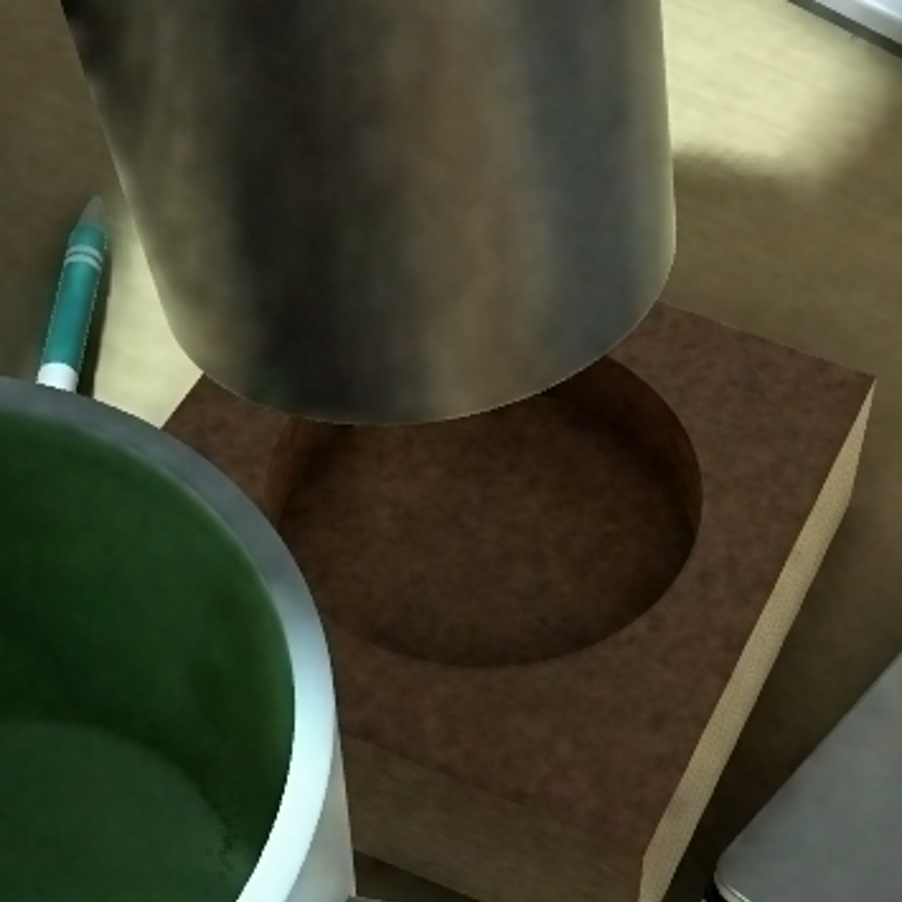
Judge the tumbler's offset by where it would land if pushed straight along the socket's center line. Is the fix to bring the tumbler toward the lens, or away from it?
Away from the lens, 14.5 mm.
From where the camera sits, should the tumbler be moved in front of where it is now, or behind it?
behind
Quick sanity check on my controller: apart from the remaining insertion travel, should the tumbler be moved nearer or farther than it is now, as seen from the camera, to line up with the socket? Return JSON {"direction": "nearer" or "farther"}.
{"direction": "farther"}
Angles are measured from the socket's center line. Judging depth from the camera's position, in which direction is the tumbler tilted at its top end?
Away from the camera's position
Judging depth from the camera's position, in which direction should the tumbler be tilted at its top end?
Toward the camera's position
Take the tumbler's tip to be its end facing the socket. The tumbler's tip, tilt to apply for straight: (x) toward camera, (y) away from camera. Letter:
y
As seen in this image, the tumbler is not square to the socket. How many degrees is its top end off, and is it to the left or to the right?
7 degrees, to the left
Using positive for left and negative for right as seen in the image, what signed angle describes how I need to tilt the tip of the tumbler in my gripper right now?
7°
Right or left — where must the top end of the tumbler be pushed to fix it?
It must be pushed to the right.
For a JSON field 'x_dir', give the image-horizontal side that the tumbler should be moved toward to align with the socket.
right
